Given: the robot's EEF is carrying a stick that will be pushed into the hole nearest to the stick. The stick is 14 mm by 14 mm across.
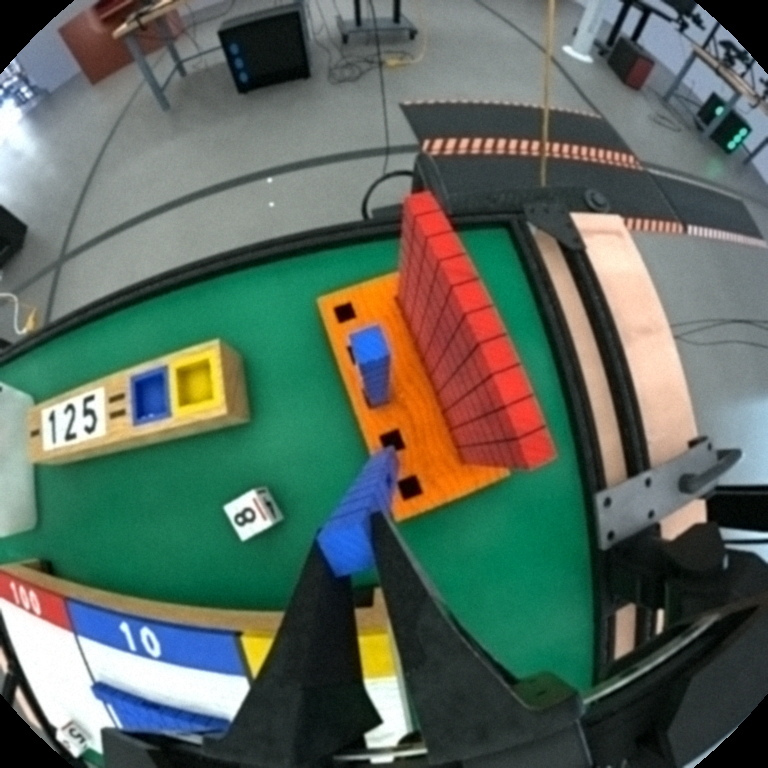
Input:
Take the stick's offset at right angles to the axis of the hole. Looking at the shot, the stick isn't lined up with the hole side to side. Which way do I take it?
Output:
Right
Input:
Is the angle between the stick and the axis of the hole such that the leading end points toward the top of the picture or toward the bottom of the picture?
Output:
Up
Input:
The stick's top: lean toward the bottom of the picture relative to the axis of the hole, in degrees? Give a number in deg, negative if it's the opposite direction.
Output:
11
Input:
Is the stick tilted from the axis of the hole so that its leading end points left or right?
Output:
Right
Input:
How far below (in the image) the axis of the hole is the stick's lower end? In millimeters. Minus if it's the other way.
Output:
11.8
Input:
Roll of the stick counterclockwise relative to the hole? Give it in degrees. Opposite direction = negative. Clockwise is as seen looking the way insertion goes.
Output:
1
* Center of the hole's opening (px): [392, 441]
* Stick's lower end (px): [387, 458]
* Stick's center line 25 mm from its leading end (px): [384, 466]
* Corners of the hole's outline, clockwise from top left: [378, 435], [399, 427], [407, 448], [386, 456]
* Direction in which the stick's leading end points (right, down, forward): [0.09, 0.02, 1.00]
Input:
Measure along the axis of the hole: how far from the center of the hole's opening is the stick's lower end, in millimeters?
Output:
Unclear from nearly end-on: about 0 to 25 mm. A look from the side would help.
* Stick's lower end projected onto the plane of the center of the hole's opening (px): [387, 457]
